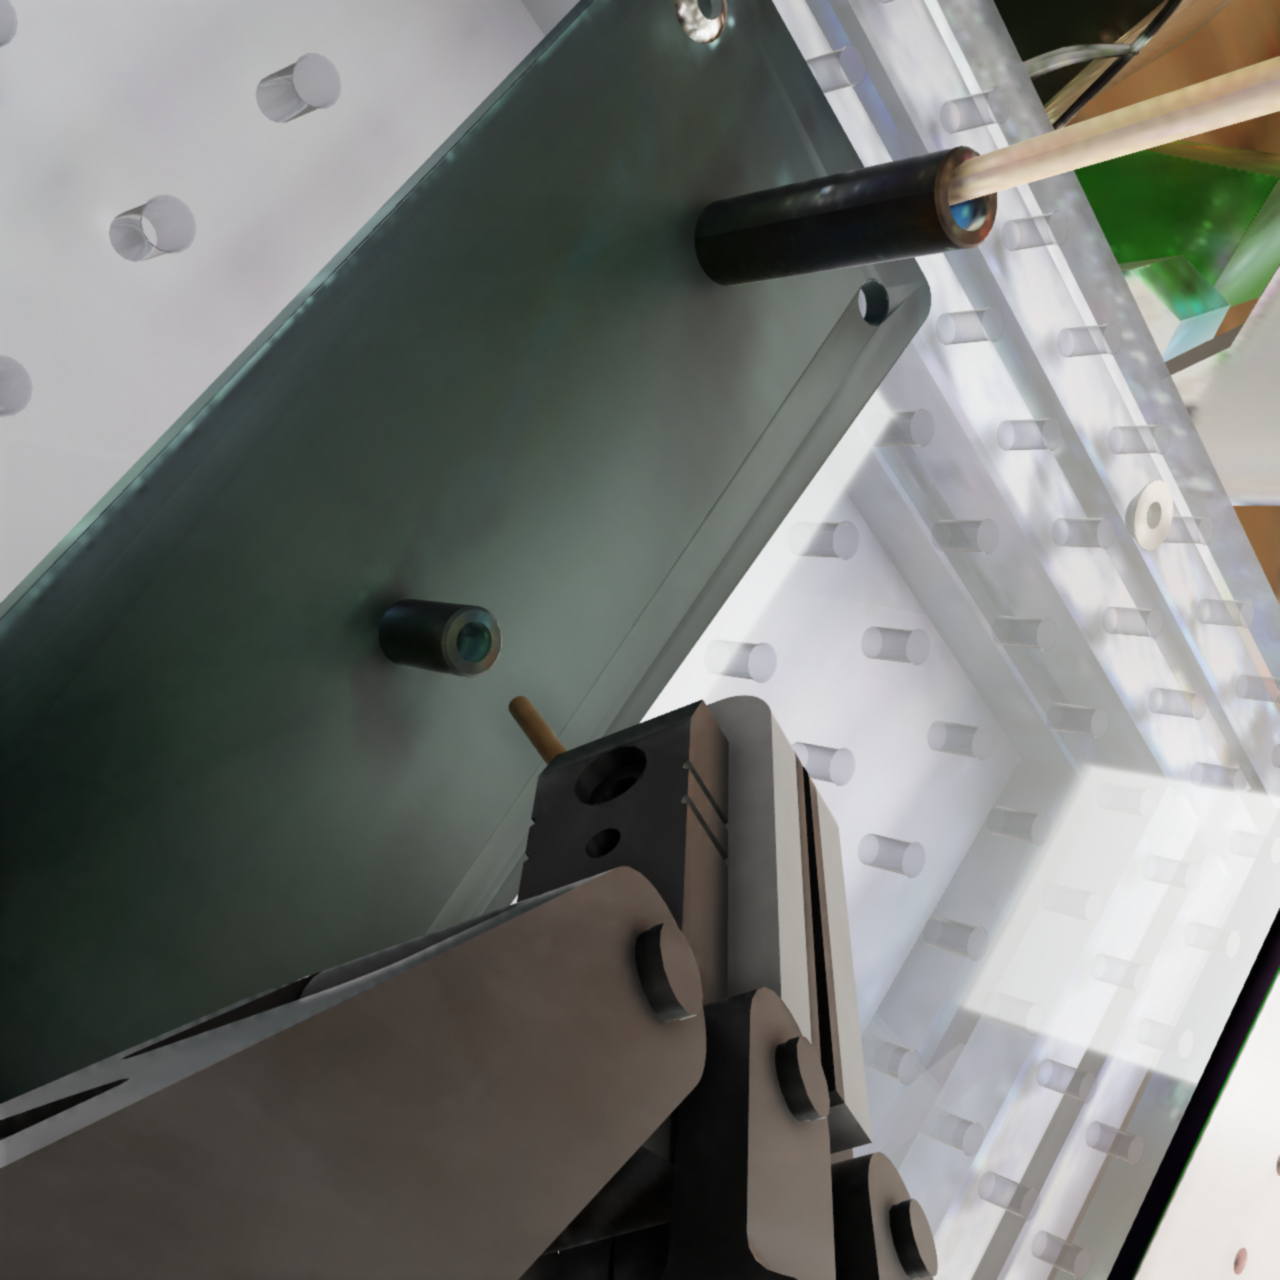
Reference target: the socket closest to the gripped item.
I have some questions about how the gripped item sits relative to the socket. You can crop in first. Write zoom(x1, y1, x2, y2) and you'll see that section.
zoom(450, 540, 730, 820)
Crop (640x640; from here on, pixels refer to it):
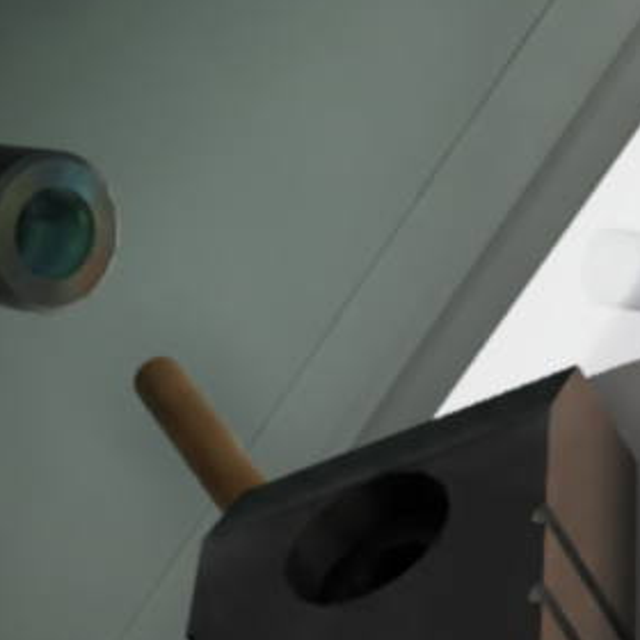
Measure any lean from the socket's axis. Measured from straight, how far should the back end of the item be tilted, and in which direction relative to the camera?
14°, away from the camera
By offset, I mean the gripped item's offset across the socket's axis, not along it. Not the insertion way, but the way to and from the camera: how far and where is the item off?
4.4 mm too far from the camera
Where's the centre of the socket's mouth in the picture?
[55, 233]
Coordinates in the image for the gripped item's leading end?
[157, 378]
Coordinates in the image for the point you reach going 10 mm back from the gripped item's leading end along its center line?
[220, 464]
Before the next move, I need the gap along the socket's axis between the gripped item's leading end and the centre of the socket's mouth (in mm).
4.2
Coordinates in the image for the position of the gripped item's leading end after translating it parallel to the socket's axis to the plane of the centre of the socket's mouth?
[107, 368]
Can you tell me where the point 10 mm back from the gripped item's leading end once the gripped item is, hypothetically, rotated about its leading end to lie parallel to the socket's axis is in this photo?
[283, 402]
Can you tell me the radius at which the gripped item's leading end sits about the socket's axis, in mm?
7.5
